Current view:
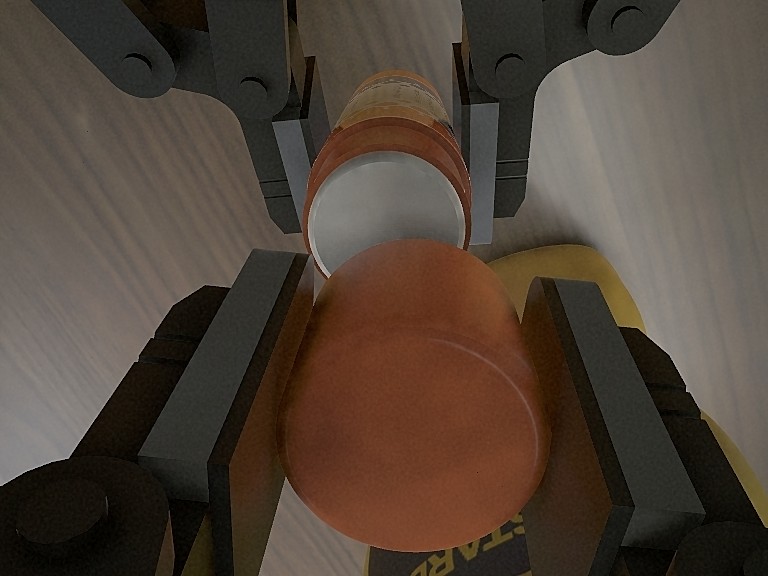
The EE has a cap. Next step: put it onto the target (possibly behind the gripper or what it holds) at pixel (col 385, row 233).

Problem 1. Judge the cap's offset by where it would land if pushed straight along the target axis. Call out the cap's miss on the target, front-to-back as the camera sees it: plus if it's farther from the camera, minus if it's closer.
+9.8 mm
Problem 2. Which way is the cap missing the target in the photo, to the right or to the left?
It's missing it to the right.
